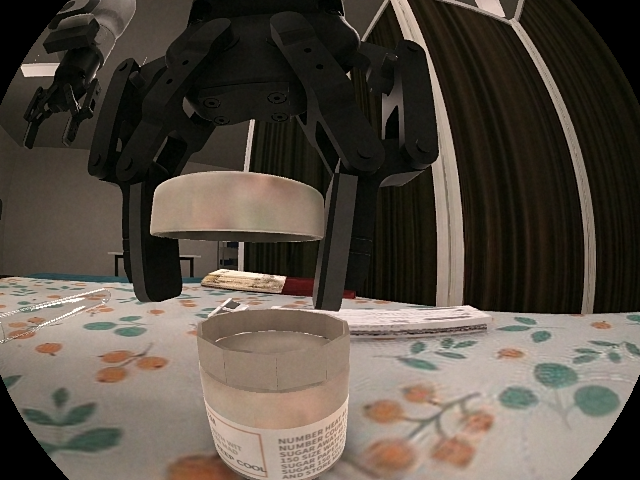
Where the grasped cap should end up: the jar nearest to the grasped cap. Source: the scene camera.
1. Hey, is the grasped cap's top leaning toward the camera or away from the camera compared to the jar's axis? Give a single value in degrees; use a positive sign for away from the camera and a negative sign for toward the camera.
-1
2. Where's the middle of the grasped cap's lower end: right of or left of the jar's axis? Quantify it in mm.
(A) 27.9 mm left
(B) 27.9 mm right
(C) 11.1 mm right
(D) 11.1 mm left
D
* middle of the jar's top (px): (272, 324)
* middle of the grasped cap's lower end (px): (237, 238)
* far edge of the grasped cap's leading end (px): (241, 242)
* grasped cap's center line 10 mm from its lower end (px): (238, 206)
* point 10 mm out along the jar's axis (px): (272, 293)
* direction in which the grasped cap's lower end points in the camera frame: [0.00, 1.00, -0.06]
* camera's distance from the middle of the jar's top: 7.7 cm
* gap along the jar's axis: 27.2 mm
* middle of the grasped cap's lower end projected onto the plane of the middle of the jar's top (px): (238, 322)
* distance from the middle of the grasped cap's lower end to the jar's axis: 11.4 mm
